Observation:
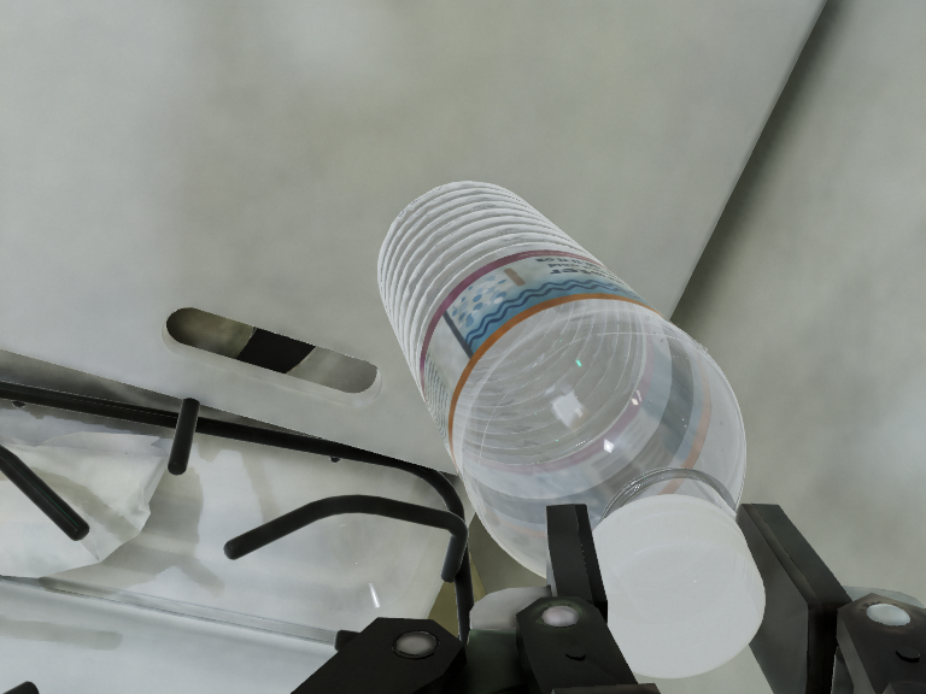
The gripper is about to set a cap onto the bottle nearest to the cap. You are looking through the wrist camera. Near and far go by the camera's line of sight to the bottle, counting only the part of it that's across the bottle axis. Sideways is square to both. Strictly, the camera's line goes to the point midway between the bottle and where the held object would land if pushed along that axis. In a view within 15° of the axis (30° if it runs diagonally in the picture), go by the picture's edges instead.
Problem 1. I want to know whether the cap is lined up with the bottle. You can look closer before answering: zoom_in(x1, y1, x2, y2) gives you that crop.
zoom_in(480, 330, 830, 680)
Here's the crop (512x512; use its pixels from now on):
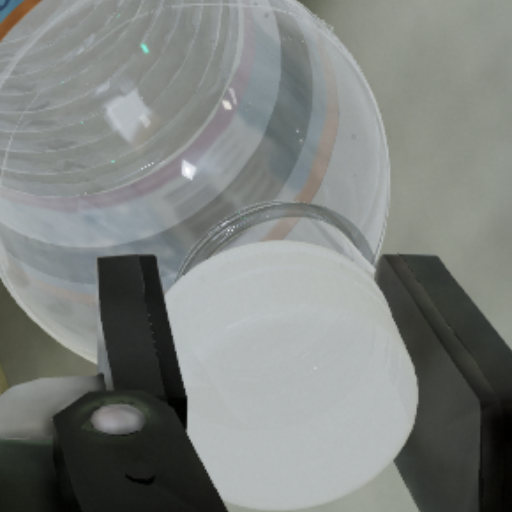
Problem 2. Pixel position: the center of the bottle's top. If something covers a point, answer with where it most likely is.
(278, 303)
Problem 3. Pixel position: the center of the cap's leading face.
(267, 345)
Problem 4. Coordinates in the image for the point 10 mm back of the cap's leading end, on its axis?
(287, 402)
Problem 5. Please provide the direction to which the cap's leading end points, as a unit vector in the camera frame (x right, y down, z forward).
[-0.02, -0.41, 0.91]
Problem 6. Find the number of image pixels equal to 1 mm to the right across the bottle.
7.8
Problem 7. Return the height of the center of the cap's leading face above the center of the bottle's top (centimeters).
1.5
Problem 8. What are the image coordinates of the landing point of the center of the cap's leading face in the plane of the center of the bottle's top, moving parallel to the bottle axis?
(217, 274)
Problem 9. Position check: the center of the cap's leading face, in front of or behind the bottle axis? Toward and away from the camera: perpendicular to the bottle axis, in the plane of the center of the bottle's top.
in front
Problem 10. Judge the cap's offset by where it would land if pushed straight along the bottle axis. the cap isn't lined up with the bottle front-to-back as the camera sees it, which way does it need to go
back, away from the camera
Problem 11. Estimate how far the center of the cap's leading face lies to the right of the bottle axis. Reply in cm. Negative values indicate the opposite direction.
-0.4
